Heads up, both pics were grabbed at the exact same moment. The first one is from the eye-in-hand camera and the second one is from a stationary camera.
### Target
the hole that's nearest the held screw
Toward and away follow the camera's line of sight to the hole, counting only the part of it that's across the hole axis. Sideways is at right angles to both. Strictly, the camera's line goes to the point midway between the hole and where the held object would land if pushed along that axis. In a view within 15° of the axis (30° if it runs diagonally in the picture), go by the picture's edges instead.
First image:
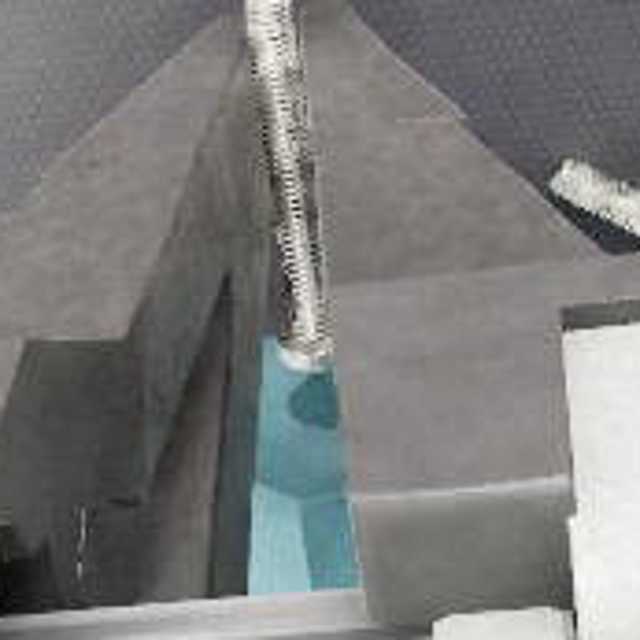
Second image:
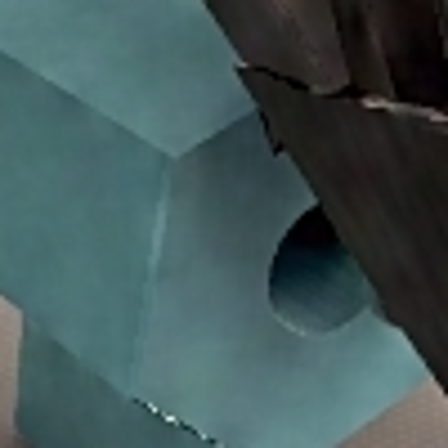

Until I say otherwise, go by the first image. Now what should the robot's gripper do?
Swing the held screw's tail end 3 degrees away from the camera, pivoting on its leading end. Move the held screw 2 mm right and 2 mm away from the camera. Then push it straight in.
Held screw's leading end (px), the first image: (319, 358)
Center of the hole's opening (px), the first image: (343, 397)
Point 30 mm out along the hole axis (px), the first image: (295, 85)
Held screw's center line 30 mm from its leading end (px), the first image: (272, 47)
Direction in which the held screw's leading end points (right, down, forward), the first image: [0.12, 0.90, 0.41]
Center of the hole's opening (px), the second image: (330, 265)
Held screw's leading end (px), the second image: (394, 266)
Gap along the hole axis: 5 mm
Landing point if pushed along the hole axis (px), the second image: (347, 238)
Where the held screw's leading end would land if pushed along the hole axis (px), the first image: (327, 409)
